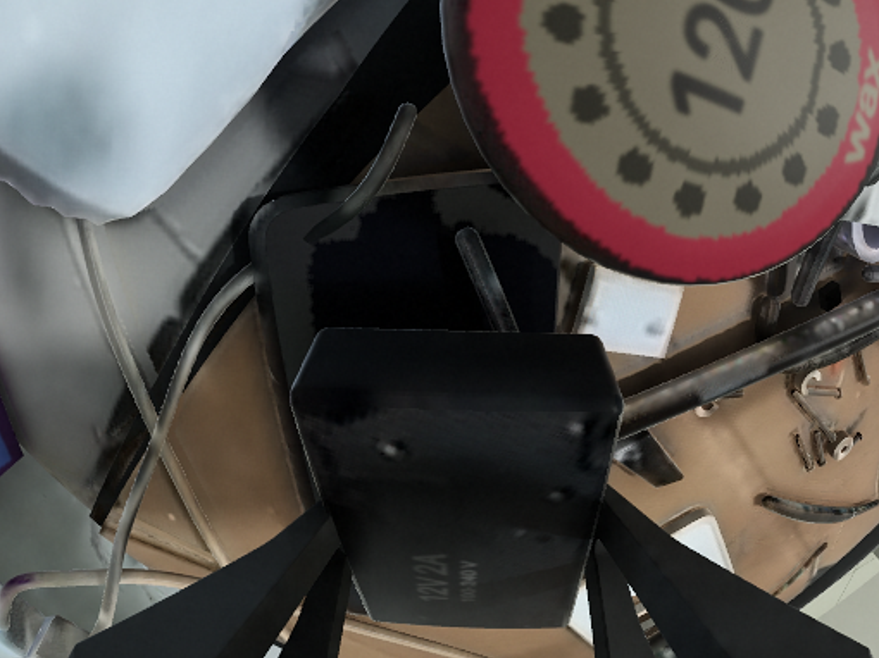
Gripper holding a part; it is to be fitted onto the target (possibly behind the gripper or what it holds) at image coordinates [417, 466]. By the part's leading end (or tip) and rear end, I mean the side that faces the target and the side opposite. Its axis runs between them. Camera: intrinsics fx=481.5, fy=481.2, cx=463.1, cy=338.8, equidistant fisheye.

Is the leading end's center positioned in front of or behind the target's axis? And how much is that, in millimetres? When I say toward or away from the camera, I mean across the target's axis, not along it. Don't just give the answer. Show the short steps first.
Leading end at (471,488), target at (417,466)
Gap along the axis ≈ 22.6 mm
Pushed straight on, it lands at (463,435)
Its miss has a component of 27.0 px toward the viewer
Scale that way ≈ 2.73 px/mm
Offset = 27.0 / 2.73 = 9.9 mm
=> 9.9 mm in front

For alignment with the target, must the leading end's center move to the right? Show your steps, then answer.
Leading end at (471,488), target at (417,466)
Gap along the axis ≈ 22.6 mm
Pushed straight on, it lands at (463,435)
Its miss has a component of 48.7 px to the right
Scale that way ≈ 3.47 px/mm
Offset = 48.7 / 3.47 = 14.0 mm
=> no

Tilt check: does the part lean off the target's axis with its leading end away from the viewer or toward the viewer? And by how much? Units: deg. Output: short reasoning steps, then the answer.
Leading end at (471,488)
20 mm back along its center line: (470,558)
If it were straight, that would be at (481,549)
The difference has a component of 9.8 px away from the viewer
At about 2.88 px/mm, that's 9.8 / 2.88 = 3.4 mm
Its rear end leans asin(3.4 / 20) = 10° that way, so its leading end points toward the viewer
=> 10° toward

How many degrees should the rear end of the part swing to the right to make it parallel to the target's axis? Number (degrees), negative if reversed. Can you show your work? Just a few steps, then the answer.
Leading end at (471,488)
20 mm back along its center line: (470,558)
If it were straight, that would be at (481,549)
The difference has a component of 11.2 px to the left
At about 4.65 px/mm, that's 11.2 / 4.65 = 2.4 mm
Its rear end leans asin(2.4 / 20) = 7° that way, so its leading end points to the right
=> +7
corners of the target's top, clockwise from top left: (238,197), (564,181), (527,606), (337,617)
